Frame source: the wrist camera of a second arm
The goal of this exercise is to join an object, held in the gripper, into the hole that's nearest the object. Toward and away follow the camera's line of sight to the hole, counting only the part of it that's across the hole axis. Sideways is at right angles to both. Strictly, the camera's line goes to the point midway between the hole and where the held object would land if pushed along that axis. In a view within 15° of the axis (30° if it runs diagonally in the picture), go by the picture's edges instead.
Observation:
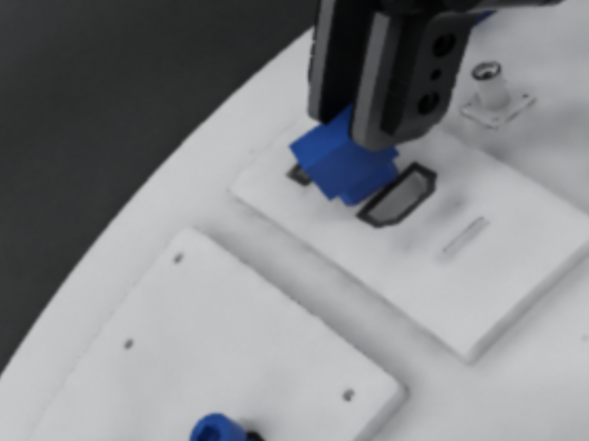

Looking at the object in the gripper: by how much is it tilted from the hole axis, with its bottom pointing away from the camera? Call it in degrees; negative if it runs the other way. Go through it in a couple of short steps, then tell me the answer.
Bottom at (370, 184)
20 mm back along its center line: (342, 146)
If it were straight, that would be at (343, 144)
The difference has a component of 1.5 px towards the camera
At about 2.33 px/mm, that's 1.5 / 2.33 = 0.6 mm
Its upper end leans asin(0.6 / 20) = 2° that way, so its bottom points away from the camera
Answer: 2

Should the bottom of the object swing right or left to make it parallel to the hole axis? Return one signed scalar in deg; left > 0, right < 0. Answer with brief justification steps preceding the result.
Bottom at (370, 184)
20 mm back along its center line: (342, 146)
If it were straight, that would be at (343, 144)
The difference has a component of 2.3 px left
At about 4.11 px/mm, that's 2.3 / 4.11 = 0.6 mm
Its upper end leans asin(0.6 / 20) = 2° that way, so its bottom points right
Answer: 2

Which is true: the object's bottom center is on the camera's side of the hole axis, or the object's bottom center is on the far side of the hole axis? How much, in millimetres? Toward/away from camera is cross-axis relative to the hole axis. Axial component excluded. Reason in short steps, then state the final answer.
Bottom at (370, 184), hole at (400, 197)
Gap along the axis ≈ 8.0 mm
Pushed straight in, it lands at (379, 199)
Its miss has a component of 8.2 px away from the camera
Scale that way ≈ 2.36 px/mm
Offset = 8.2 / 2.36 = 3.5 mm
Answer: 3.5 mm to the far side

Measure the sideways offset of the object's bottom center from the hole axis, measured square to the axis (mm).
6.1
